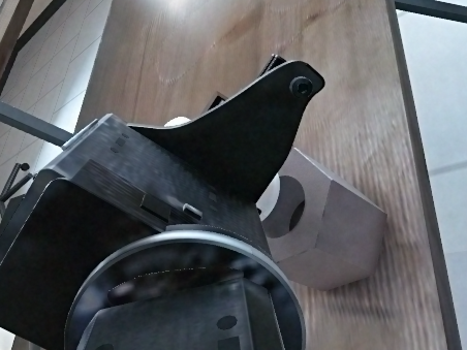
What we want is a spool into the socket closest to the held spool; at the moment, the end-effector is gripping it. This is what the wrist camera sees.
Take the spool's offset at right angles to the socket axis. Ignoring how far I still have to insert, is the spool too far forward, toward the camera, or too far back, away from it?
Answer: It's too far forward.
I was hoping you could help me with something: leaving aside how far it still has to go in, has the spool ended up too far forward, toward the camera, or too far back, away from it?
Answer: forward
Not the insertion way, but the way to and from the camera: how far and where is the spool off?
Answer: 2.3 mm too close to the camera
